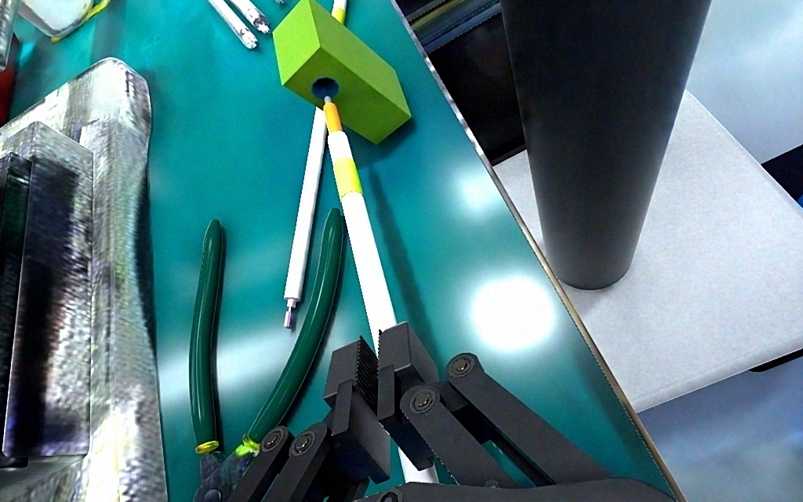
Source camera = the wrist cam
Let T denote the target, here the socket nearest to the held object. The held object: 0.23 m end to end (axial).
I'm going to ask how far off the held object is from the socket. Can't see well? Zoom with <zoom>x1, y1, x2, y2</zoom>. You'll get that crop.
<zoom>300, 40, 400, 140</zoom>
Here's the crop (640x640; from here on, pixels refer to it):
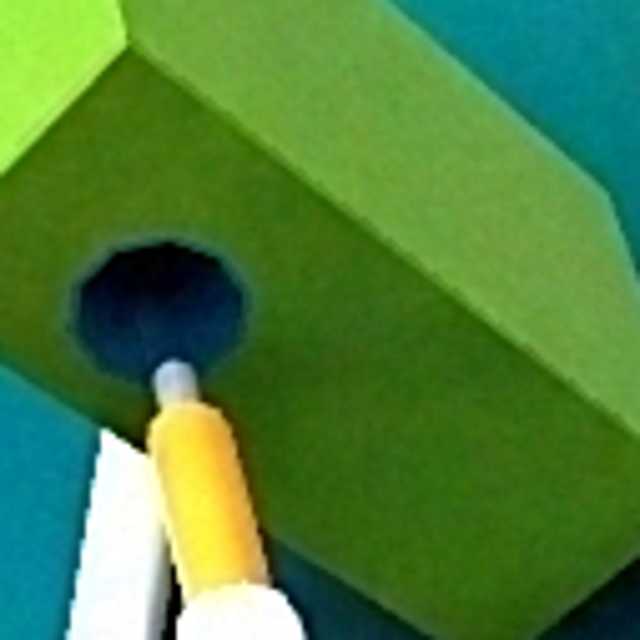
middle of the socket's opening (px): (159, 312)
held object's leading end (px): (173, 375)
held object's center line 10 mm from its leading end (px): (197, 472)
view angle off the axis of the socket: 41°
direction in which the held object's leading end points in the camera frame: [-0.24, -0.81, 0.54]
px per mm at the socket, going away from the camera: 12.6
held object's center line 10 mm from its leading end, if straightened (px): (200, 484)
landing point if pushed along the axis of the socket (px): (169, 359)
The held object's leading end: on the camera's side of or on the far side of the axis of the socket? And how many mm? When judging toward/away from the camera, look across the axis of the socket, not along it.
3.8 mm to the far side
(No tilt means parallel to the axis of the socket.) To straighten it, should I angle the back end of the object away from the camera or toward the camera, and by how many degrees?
Away from the camera, 6 degrees
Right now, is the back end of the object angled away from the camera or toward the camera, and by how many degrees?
Toward the camera, 6 degrees
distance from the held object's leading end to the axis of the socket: 3.8 mm
